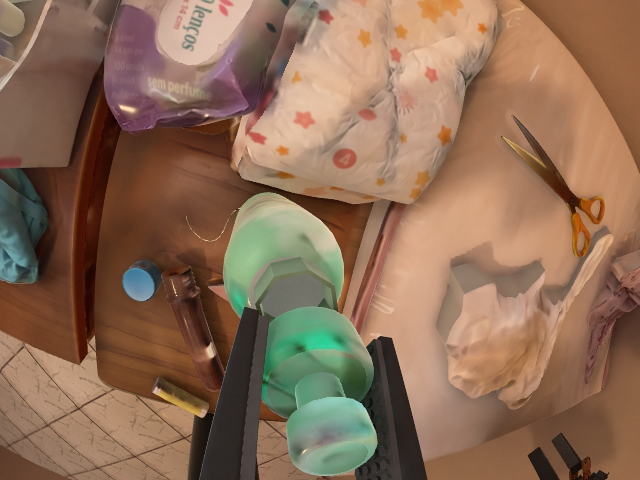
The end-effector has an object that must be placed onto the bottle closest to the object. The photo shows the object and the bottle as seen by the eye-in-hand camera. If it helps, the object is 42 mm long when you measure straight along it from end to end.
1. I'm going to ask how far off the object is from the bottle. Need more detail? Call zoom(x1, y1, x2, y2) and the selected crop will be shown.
zoom(100, 150, 430, 480)
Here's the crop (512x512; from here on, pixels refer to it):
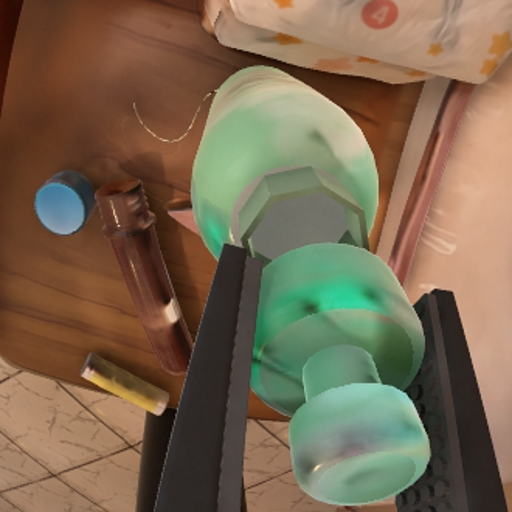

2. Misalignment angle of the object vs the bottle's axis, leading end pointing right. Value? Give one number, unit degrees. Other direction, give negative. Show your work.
Leading end at (323, 311)
30 mm back along its center line: (350, 418)
If it were straight, that would be at (364, 413)
The difference has a component of 14.3 px left
At about 6.43 px/mm, that's 14.3 / 6.43 = 2.2 mm
Its rear end leans asin(2.2 / 30) = 4° that way, so its leading end points right
So: 4

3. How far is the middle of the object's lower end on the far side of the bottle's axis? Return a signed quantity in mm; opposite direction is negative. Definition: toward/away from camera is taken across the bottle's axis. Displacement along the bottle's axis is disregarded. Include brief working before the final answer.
Leading end at (323, 311), bottle at (307, 247)
Gap along the axis ≈ 6.2 mm
Pushed straight on, it lands at (318, 296)
Its miss has a component of 49.2 px farther from the camera
Scale that way ≈ 3.95 px/mm
Offset = 49.2 / 3.95 = 12.5 mm
So: 12.5

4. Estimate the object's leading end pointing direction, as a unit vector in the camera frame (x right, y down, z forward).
[-0.17, -0.24, 0.95]
